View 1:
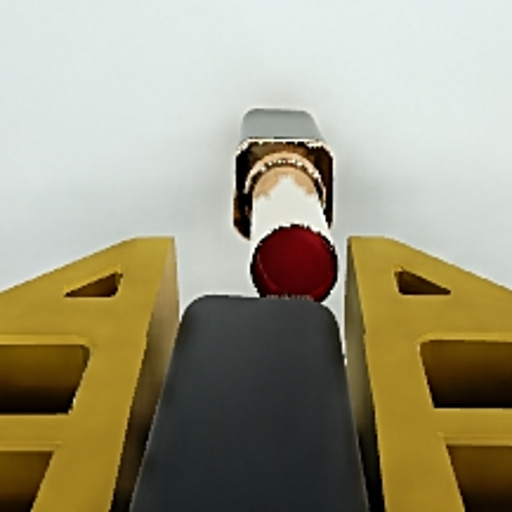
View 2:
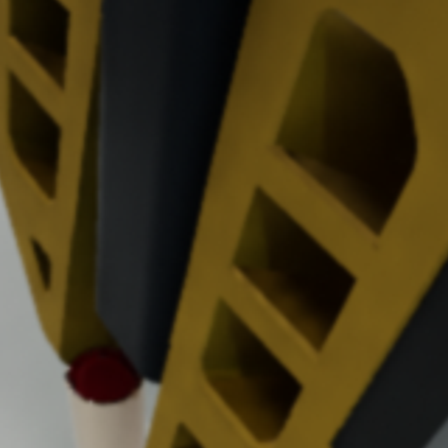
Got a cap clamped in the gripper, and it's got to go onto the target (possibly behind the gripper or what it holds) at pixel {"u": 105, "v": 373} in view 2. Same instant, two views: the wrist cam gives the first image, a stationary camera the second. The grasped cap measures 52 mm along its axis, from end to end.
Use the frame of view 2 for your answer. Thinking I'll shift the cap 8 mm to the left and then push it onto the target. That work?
Not yet. Swing the cap's back end 4° to the left, pivoting on its leading end. Then make that move, and guide it straight on.
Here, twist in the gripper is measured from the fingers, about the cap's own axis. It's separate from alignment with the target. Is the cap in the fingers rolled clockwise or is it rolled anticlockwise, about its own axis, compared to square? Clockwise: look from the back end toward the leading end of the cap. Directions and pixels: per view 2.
clockwise
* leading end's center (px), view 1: (257, 377)
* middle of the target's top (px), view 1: (294, 268)
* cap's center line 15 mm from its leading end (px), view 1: (251, 478)
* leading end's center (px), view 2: (178, 322)
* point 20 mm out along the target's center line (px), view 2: (94, 247)
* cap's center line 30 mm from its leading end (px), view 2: (216, 70)
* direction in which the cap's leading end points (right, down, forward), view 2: [-0.26, 0.62, 0.74]
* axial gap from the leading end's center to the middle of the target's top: 9 mm
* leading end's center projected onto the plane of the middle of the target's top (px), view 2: (175, 369)
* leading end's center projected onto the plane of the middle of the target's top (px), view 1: (257, 342)
